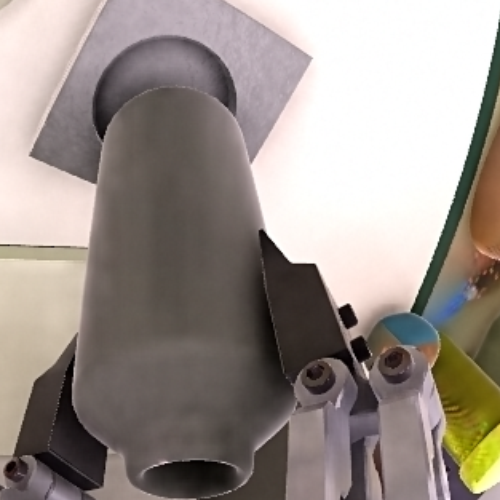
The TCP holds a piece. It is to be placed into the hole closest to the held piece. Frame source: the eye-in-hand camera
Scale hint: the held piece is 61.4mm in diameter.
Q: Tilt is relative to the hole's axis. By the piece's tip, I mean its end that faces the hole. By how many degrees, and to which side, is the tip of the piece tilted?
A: 11° to the right
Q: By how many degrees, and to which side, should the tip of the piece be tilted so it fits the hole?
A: 11° to the left
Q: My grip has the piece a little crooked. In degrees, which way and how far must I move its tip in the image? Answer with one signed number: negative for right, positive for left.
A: 11°
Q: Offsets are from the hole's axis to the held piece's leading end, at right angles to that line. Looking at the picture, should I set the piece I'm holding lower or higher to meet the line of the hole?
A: higher
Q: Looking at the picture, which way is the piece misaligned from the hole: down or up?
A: Down
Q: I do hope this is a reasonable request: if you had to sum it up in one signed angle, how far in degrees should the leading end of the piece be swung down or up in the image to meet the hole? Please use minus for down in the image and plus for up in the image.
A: -9°
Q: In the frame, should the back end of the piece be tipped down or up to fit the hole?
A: up
